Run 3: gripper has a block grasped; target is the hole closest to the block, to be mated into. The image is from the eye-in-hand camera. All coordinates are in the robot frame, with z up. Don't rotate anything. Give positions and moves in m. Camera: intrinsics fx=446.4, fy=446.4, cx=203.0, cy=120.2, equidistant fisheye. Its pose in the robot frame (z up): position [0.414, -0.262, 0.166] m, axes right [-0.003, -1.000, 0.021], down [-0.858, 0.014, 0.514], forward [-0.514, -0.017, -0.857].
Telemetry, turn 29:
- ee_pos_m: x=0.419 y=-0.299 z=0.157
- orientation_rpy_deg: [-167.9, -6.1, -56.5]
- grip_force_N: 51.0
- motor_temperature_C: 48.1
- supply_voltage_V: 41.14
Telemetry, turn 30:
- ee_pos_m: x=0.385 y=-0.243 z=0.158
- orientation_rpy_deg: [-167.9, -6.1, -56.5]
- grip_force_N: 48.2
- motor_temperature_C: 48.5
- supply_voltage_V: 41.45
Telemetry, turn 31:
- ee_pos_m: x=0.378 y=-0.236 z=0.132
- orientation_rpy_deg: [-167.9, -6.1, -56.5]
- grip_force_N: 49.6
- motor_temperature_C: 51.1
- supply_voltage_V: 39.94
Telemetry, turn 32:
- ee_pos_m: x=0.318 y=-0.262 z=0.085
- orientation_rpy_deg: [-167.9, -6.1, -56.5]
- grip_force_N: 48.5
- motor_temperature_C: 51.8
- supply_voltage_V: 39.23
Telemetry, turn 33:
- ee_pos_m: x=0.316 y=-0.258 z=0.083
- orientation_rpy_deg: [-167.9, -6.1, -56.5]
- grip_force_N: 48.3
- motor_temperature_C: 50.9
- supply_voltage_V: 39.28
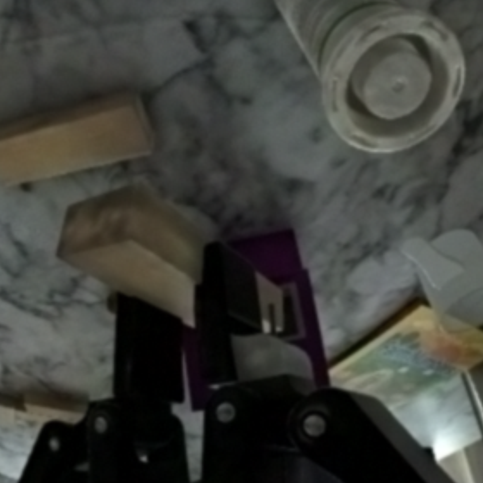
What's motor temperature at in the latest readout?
50.9 C

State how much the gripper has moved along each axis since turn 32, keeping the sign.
x=-0.002 y=0.004 z=-0.002
